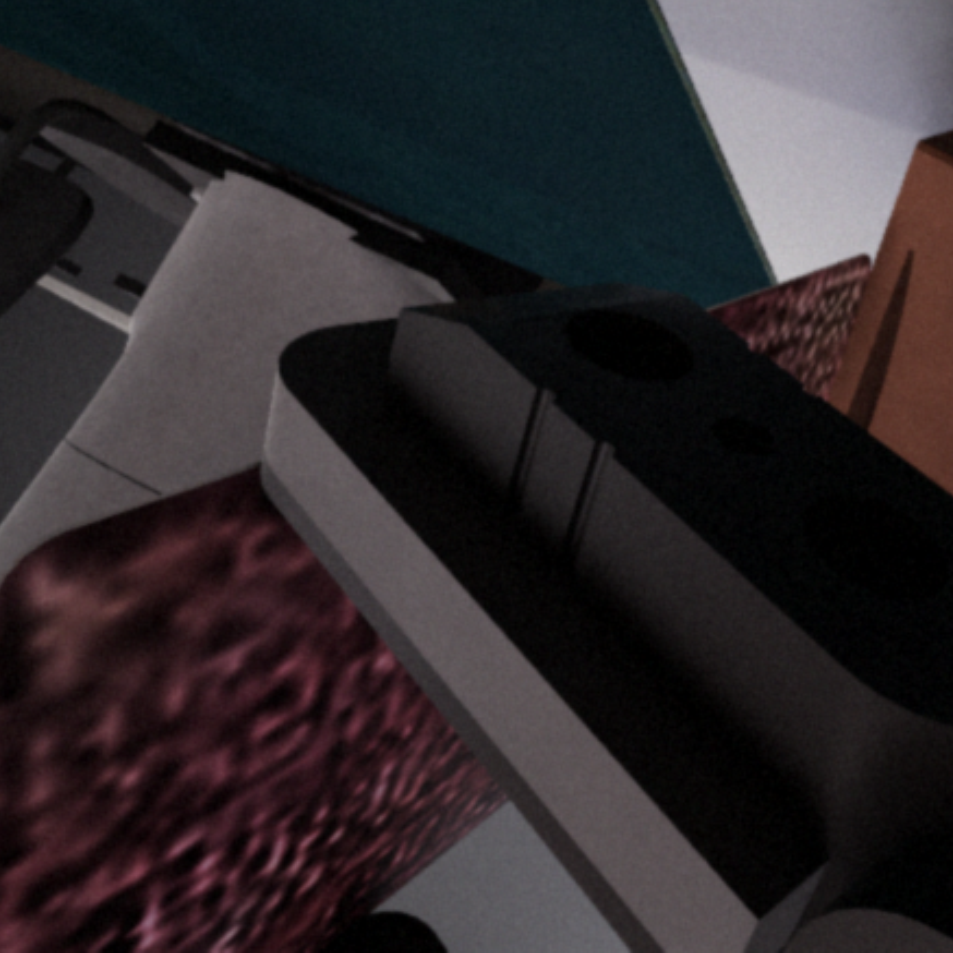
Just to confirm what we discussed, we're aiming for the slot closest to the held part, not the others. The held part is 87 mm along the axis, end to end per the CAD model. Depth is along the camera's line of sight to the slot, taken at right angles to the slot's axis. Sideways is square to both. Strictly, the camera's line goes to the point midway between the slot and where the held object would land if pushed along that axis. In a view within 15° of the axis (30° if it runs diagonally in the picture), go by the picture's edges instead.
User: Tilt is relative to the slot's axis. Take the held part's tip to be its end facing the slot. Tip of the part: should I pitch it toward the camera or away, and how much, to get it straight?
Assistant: Toward, 6°
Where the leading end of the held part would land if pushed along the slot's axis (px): (838, 429)
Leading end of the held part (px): (796, 457)
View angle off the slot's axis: 39°
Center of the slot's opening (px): (847, 449)
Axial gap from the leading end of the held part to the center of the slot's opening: 9.9 mm

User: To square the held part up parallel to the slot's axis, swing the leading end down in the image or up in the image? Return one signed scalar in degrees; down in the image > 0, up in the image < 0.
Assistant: -1
